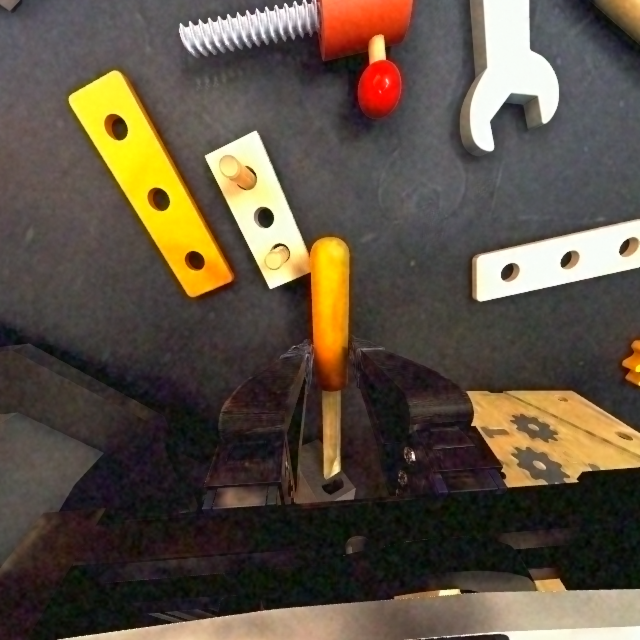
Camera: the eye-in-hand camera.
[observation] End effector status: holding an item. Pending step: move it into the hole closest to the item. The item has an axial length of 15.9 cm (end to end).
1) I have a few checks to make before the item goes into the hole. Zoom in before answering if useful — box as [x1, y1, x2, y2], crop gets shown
[280, 420, 380, 520]
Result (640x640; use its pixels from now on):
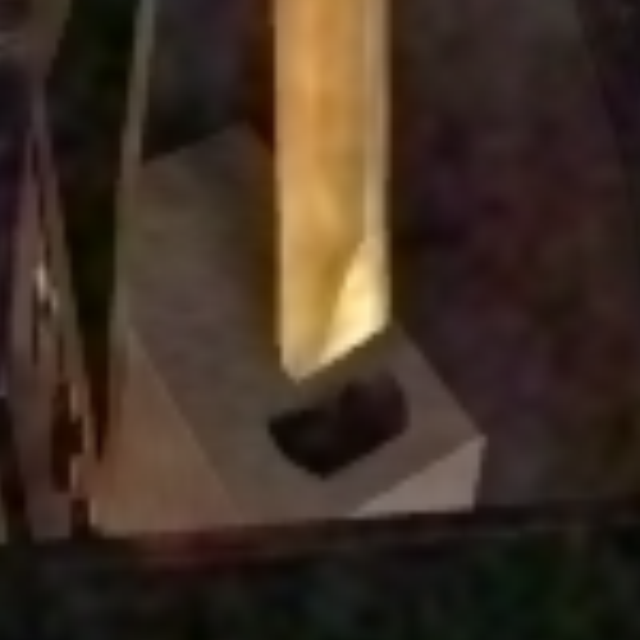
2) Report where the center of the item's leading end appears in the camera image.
(334, 346)
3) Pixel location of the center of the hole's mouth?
(336, 410)
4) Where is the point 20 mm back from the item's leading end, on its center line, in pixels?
(332, 209)
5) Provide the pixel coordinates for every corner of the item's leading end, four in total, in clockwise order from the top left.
(279, 363), (369, 305), (388, 328), (297, 388)
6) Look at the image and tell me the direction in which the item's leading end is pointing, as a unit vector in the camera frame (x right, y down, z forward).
[0.02, 0.94, 0.35]
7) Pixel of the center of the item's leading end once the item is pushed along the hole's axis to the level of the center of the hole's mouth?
(333, 351)
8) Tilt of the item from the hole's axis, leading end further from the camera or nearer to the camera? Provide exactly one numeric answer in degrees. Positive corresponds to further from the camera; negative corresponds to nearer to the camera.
+1
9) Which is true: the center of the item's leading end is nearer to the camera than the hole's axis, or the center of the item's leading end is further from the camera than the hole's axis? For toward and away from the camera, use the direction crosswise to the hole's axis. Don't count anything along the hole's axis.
Further
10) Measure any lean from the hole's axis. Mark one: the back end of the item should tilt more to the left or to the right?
right
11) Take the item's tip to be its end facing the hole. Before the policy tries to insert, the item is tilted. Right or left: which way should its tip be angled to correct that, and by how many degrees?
Left, 6 degrees
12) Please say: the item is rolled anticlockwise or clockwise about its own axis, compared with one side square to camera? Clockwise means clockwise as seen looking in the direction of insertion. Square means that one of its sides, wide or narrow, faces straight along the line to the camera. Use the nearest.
Anticlockwise
